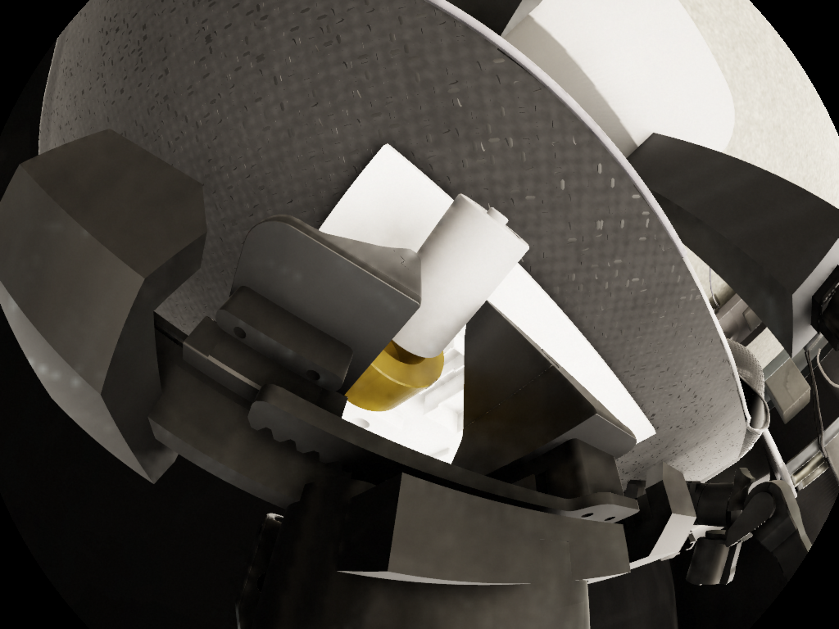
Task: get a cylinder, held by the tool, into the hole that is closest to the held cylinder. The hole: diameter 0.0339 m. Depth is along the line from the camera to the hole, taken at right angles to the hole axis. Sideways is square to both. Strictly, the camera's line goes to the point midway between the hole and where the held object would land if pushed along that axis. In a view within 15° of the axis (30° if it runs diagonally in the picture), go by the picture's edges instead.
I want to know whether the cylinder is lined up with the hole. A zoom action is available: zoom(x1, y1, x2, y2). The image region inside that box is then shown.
zoom(310, 140, 610, 440)
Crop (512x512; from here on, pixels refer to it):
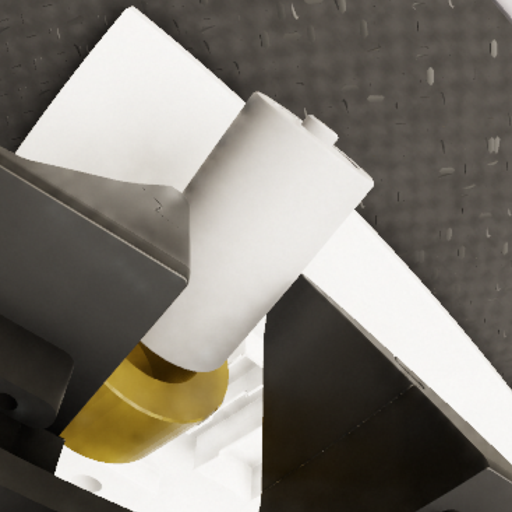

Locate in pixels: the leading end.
(170, 324)

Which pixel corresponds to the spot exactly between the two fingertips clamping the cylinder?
(238, 248)

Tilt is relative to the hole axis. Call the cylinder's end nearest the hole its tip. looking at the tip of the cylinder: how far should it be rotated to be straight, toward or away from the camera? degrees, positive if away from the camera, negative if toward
+5.5°

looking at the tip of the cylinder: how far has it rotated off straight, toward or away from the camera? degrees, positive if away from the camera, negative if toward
-5.5°

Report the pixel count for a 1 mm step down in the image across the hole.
3.9

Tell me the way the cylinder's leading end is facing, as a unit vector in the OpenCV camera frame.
[-0.55, 0.72, 0.42]

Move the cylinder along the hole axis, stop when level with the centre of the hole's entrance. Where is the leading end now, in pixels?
(160, 333)
